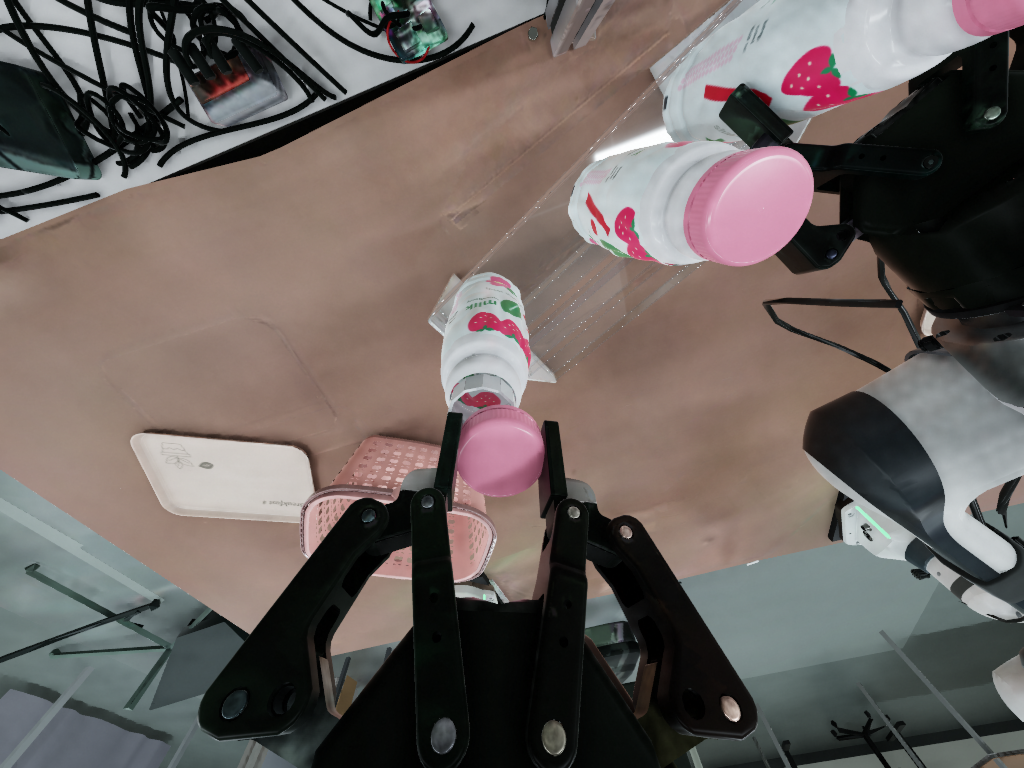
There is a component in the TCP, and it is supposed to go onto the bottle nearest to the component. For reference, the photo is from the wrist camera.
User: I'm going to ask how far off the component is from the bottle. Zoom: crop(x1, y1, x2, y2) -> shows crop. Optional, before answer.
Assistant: crop(400, 360, 580, 540)
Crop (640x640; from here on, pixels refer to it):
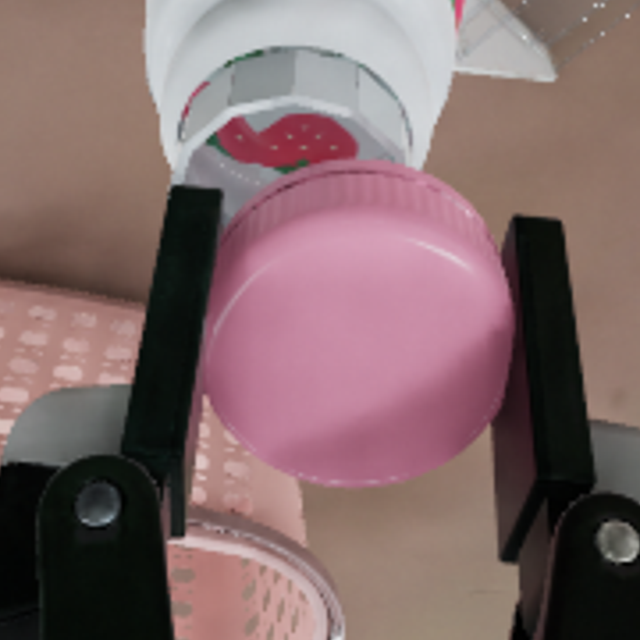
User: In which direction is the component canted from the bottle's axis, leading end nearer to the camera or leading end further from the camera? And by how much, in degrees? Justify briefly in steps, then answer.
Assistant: If it were straight, the component would be seen about 40° from end-on
It's seen about 30° from end-on
Its tail end leans 40 - 30 = 10° nearer to the camera, so its leading end points further from the camera
So: further, 10°
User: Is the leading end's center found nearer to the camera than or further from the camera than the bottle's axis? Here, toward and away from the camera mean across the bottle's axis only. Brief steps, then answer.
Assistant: Leading end at (356, 295), bottle at (292, 202)
Gap along the axis ≈ 10.9 mm
Pushed straight on, it lands at (355, 246)
Its miss has a component of 43.5 px further from the camera
Scale that way ≈ 5.76 px/mm
Offset = 43.5 / 5.76 = 7.6 mm
So: further
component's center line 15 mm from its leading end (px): (358, 356)
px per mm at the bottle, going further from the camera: 5.9
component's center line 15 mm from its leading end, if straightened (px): (358, 374)
